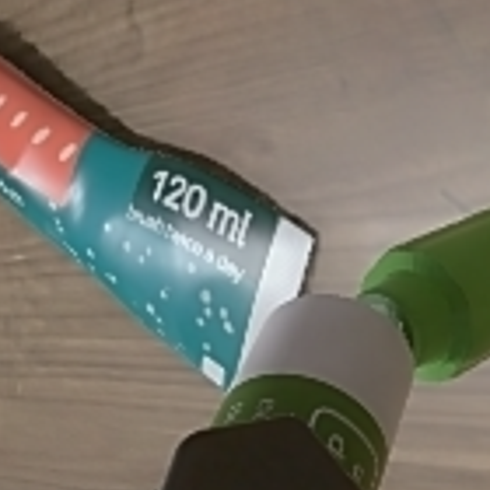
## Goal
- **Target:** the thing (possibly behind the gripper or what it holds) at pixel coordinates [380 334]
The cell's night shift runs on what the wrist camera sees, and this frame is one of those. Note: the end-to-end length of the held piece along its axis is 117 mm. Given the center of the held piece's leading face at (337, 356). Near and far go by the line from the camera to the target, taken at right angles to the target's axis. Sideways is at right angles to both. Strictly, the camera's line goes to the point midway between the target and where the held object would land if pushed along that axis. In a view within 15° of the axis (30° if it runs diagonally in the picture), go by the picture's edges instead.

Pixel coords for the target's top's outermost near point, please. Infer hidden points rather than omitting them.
(412, 318)

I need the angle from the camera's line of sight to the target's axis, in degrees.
43°

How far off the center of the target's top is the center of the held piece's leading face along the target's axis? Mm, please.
7.7 mm

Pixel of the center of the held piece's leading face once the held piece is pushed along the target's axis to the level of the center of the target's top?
(381, 334)

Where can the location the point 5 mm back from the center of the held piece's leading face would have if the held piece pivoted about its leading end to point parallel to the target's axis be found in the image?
(306, 370)

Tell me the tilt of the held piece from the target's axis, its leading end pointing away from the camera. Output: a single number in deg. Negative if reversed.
12

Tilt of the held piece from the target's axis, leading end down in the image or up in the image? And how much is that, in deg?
up, 26°
